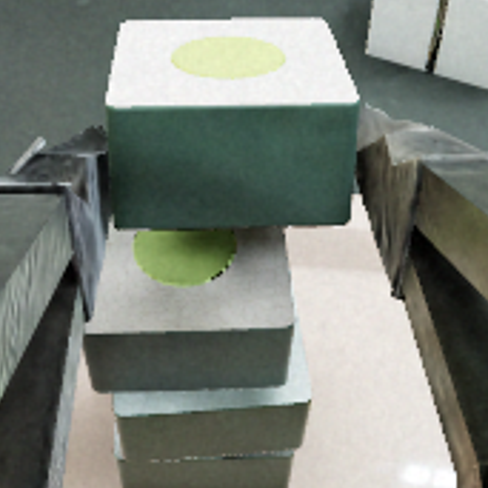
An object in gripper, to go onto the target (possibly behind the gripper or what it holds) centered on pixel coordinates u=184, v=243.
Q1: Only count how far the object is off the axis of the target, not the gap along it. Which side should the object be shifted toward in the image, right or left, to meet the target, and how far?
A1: Left, 7.7 mm
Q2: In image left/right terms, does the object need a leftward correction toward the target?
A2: Yes
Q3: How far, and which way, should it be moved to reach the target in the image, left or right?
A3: 7.7 mm left
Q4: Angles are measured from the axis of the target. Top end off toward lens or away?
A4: away
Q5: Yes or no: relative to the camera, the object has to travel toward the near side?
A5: Yes
